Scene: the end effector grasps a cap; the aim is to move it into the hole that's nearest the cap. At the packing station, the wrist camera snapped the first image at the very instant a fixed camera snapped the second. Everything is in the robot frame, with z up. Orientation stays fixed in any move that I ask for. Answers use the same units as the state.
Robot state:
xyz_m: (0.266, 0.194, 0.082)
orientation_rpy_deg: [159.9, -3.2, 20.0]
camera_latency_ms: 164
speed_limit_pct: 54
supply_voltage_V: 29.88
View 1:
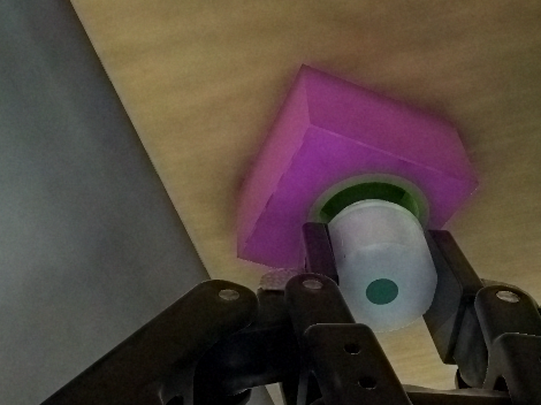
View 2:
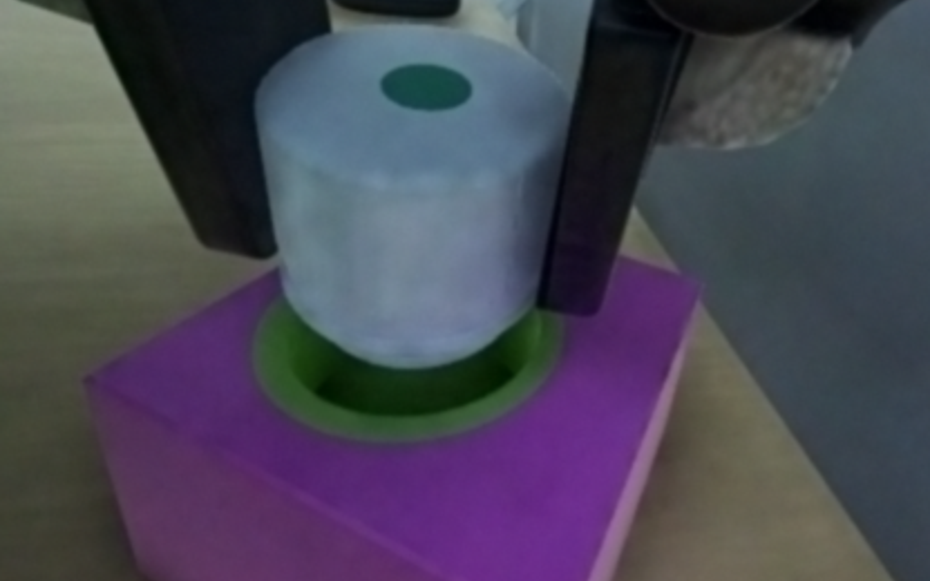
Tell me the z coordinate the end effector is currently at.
0.082
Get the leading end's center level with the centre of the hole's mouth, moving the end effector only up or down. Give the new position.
(0.266, 0.194, 0.076)
